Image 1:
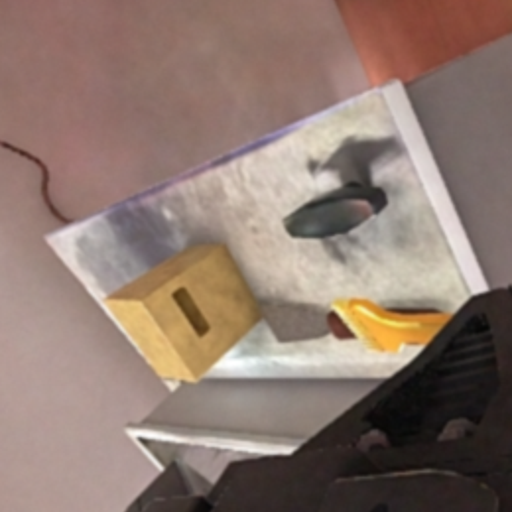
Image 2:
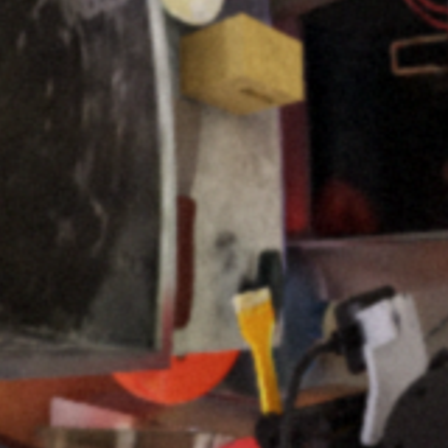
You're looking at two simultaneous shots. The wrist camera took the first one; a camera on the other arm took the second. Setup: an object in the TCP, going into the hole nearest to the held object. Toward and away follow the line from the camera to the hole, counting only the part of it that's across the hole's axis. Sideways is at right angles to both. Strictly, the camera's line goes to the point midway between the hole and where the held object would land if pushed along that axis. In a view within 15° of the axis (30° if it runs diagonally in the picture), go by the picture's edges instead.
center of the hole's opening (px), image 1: (191, 312)
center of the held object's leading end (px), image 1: (353, 324)
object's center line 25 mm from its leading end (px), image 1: (383, 326)
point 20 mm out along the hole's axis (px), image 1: (212, 313)
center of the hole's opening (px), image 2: (259, 96)
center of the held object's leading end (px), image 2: (250, 292)
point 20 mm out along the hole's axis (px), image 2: (259, 125)
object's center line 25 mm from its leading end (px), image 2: (258, 330)
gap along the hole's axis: 129.0 mm
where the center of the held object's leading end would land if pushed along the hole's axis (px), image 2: (260, 95)
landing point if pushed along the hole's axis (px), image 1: (190, 316)
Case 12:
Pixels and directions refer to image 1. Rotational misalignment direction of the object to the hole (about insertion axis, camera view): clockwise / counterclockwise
counterclockwise
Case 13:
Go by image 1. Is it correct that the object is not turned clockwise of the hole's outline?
Yes
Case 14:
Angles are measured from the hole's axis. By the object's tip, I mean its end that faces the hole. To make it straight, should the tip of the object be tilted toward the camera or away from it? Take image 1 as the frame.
The tip should be tilted 21° toward the camera.
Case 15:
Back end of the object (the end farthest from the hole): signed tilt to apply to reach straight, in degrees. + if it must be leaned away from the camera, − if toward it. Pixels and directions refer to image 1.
21°
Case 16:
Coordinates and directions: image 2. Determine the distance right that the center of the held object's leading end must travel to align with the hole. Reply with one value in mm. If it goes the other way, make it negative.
-0.4
